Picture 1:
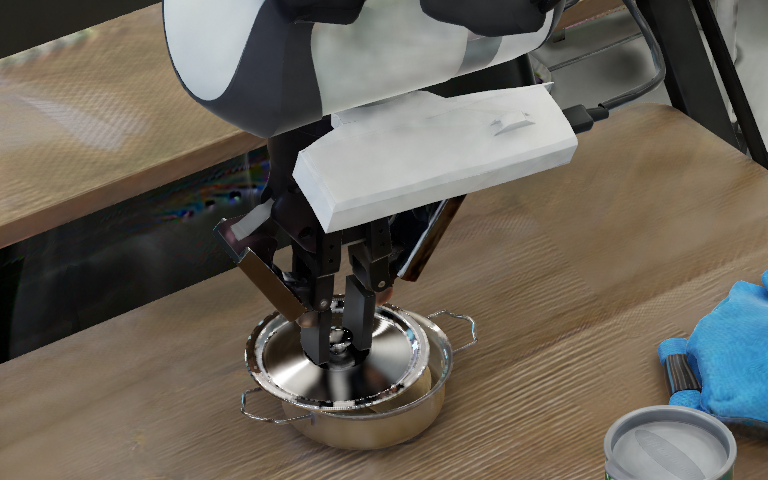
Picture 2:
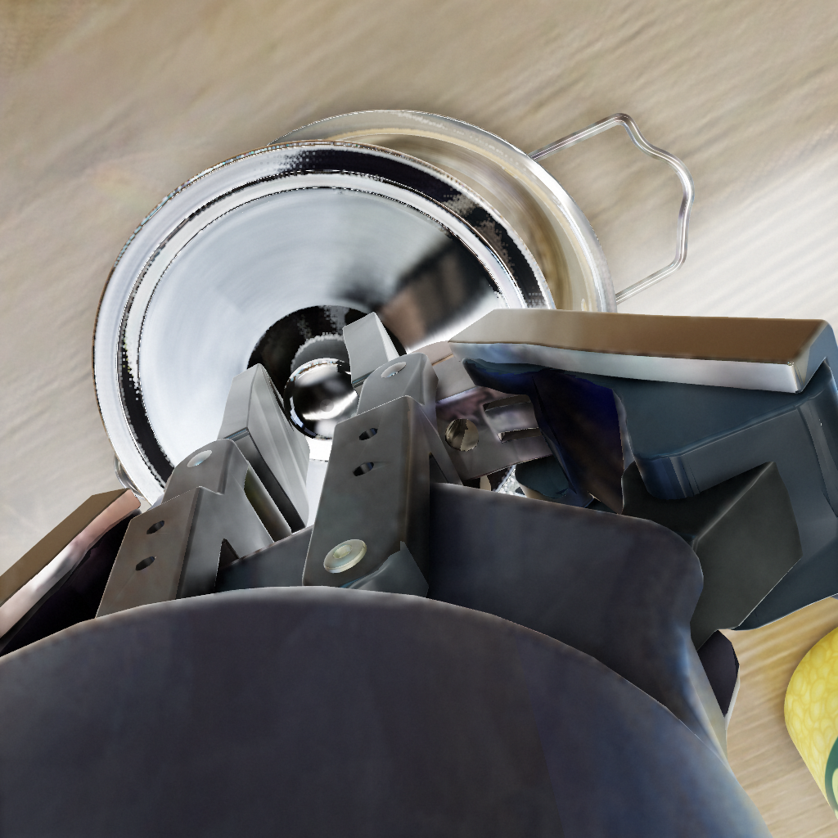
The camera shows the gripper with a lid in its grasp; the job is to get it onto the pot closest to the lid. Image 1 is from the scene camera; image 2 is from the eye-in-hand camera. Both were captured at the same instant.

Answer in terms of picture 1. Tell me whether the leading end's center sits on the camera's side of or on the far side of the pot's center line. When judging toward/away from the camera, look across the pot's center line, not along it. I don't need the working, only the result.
camera's side
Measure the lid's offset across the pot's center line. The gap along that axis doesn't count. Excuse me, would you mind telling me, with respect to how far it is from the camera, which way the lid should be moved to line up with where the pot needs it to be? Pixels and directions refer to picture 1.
Farther from the camera
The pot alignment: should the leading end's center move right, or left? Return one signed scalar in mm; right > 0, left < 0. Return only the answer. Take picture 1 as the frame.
+12.8
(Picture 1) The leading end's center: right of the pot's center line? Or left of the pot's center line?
left
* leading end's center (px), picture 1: (337, 355)
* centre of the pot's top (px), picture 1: (361, 358)
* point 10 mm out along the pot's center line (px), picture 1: (360, 343)
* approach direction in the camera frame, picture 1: [0.03, 0.82, 0.58]
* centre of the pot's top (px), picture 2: (392, 348)
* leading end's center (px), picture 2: (331, 379)
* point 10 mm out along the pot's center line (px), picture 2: (391, 362)
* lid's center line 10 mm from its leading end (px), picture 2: (328, 396)
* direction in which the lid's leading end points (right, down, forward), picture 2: [-0.03, -0.38, 0.92]
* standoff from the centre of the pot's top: 6.7 mm
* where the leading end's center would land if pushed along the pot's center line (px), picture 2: (333, 369)
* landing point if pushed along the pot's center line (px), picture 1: (337, 365)
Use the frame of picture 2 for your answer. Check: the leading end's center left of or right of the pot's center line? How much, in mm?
12.1 mm left
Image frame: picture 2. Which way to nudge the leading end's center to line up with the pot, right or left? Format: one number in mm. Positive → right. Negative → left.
+12.1
